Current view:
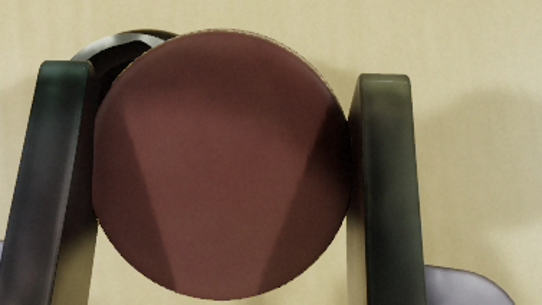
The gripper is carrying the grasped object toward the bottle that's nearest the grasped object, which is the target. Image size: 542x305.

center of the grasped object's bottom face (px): (221, 156)
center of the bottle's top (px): (126, 112)
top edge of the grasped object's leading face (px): (219, 28)
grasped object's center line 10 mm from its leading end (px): (217, 165)
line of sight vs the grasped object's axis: 9 degrees
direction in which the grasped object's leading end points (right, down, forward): [0.09, 0.01, 1.00]
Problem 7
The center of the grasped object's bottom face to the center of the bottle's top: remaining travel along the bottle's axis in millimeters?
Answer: Can't tell exactly from nearly end-on: about 22 to 39 mm. A side view would settle it.
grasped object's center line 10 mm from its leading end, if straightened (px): (218, 152)
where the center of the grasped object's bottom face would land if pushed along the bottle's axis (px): (231, 165)
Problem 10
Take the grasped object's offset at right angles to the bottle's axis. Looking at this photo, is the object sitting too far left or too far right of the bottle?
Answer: It's sitting too far right.
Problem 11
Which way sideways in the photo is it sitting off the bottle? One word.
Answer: right
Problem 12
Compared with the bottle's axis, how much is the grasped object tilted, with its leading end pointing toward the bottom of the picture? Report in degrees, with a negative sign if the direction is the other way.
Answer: -11
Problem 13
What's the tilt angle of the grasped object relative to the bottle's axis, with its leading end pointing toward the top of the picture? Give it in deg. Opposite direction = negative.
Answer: 11
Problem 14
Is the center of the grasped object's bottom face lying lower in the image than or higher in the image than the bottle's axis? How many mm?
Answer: lower, 11.4 mm
